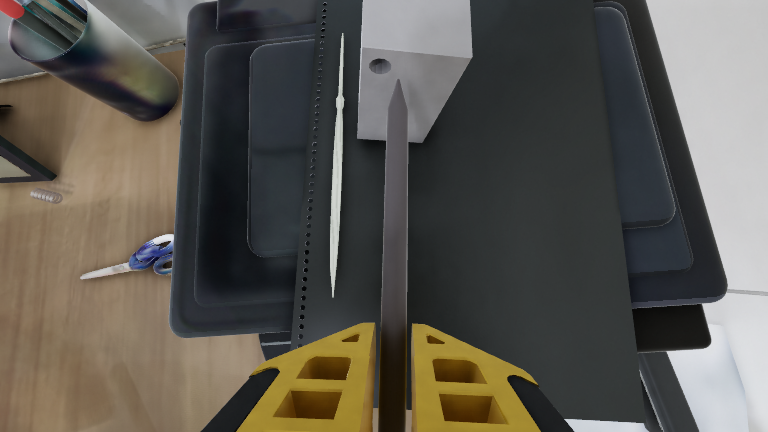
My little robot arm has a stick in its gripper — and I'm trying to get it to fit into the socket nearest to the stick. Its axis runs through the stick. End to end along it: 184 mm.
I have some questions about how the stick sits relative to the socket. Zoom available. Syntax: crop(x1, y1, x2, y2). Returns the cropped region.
crop(330, 0, 480, 150)
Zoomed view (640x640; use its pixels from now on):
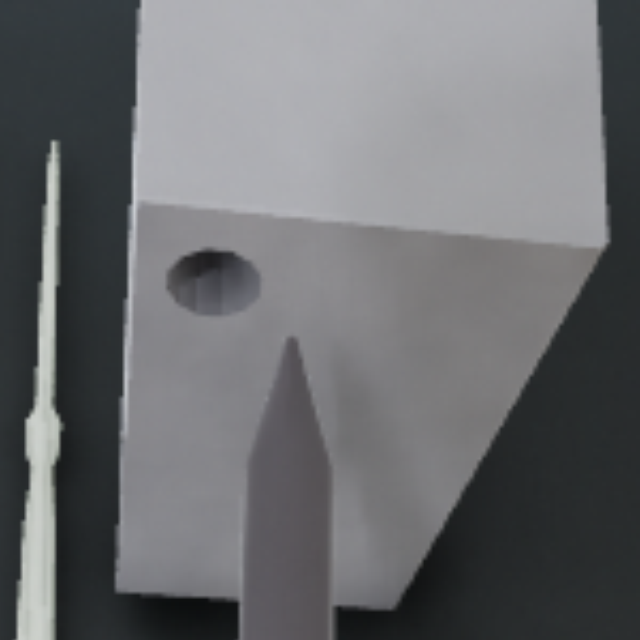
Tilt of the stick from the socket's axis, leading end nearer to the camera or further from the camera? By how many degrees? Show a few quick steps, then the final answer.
If it were straight, the stick would be seen about 54° from end-on
It's seen about 50° from end-on
Its rear end leans 54 - 50 = 4° nearer to the camera, so its leading end points further from the camera
So: 4 deg further
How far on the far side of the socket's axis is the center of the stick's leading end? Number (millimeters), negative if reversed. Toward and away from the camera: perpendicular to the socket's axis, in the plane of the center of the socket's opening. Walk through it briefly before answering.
Leading end at [291, 336], socket at [214, 284]
Gap along the axis ≈ 11.4 mm
Pushed straight in, it lands at [292, 229]
Its miss has a component of 55.4 px nearer to the camera
Scale that way ≈ 7.36 px/mm
Offset = 55.4 / 7.36 = 7.5 mm
So: -7.5
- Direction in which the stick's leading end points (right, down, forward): [0.03, -0.97, 0.24]
